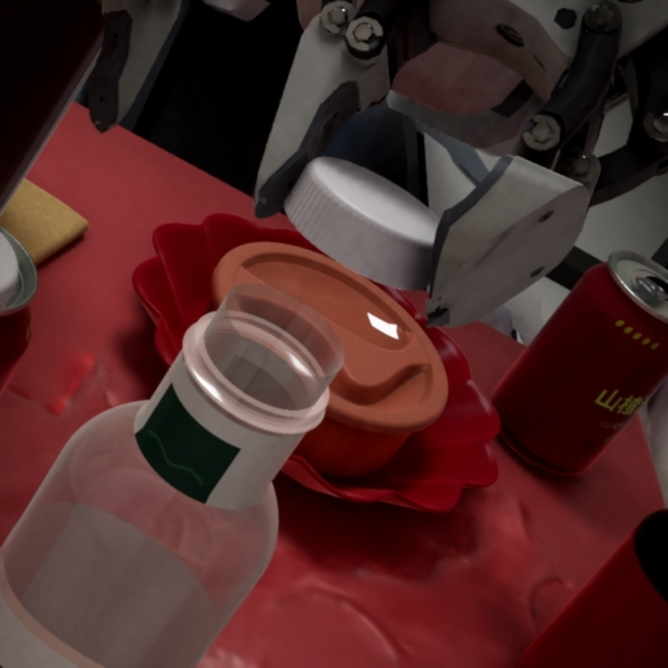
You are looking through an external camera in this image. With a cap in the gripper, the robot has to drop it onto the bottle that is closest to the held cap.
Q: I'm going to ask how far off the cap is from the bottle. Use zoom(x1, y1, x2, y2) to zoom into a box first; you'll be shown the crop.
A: zoom(140, 100, 550, 510)
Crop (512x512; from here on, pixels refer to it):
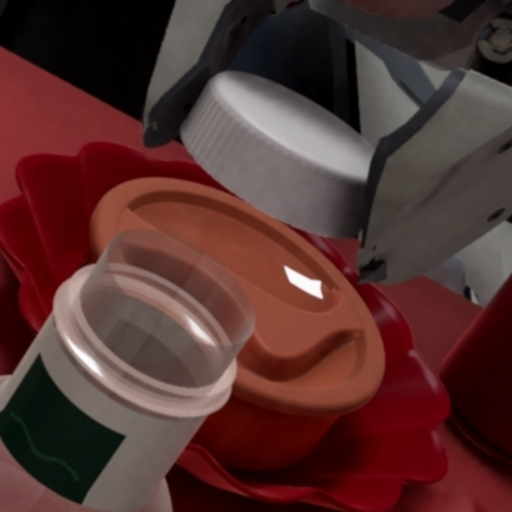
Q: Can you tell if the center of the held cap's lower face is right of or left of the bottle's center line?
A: right
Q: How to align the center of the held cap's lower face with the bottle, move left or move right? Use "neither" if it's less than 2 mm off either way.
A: left
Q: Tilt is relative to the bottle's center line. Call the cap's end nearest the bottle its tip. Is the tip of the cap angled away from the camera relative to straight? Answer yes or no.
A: no
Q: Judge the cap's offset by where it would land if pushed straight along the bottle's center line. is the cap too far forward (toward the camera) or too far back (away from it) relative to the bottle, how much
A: too far forward, 0.9 mm
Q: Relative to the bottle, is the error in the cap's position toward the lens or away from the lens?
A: Toward the lens
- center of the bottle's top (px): [154, 327]
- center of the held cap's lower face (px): [270, 180]
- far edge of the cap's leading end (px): [286, 156]
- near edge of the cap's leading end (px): [251, 206]
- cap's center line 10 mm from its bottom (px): [295, 138]
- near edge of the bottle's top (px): [124, 371]
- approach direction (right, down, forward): [-0.50, 0.72, 0.49]
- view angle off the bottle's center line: 59°
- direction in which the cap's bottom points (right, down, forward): [-0.48, 0.80, 0.35]
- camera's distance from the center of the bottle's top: 41.1 cm
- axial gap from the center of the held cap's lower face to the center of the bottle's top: 44.2 mm
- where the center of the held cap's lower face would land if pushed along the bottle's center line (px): [163, 337]
